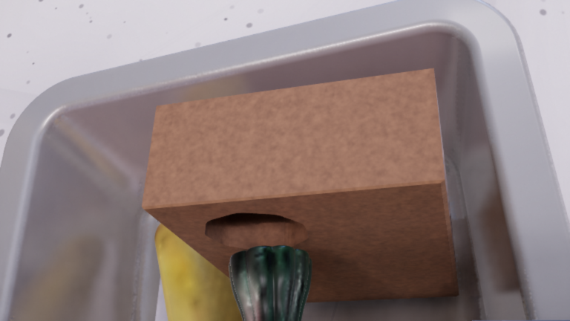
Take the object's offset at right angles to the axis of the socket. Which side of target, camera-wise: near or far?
Far.
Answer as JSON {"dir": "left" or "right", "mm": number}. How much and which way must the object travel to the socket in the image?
{"dir": "left", "mm": 4.4}
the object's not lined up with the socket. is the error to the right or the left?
to the right
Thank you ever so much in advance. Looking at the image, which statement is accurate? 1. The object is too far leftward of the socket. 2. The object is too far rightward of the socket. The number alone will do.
2
